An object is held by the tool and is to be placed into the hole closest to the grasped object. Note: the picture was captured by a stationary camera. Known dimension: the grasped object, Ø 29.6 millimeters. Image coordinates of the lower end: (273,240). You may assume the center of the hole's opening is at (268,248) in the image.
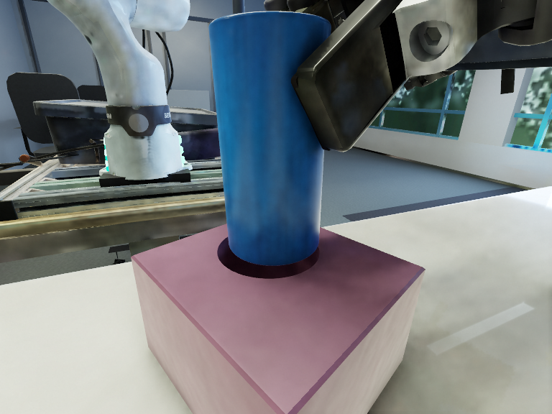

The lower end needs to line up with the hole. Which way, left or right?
Left
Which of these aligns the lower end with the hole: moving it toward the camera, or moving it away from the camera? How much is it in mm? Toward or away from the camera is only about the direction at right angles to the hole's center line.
1.4 mm toward
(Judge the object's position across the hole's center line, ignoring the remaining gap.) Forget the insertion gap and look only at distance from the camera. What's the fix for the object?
Move it toward the camera.
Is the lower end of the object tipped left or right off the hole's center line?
Right
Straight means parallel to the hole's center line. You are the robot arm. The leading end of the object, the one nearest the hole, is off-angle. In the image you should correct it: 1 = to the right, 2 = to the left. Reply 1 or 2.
2
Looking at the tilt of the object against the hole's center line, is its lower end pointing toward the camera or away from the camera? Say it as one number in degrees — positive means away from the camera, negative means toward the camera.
2
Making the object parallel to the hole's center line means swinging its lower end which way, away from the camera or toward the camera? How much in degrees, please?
2° toward
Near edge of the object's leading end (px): (273,267)
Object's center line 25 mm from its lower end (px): (272,167)
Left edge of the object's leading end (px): (229,241)
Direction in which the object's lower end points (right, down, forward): [0.01, 0.92, 0.40]
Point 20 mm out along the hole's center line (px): (269,190)
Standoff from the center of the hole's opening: 2.1 mm
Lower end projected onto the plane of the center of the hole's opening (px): (273,246)
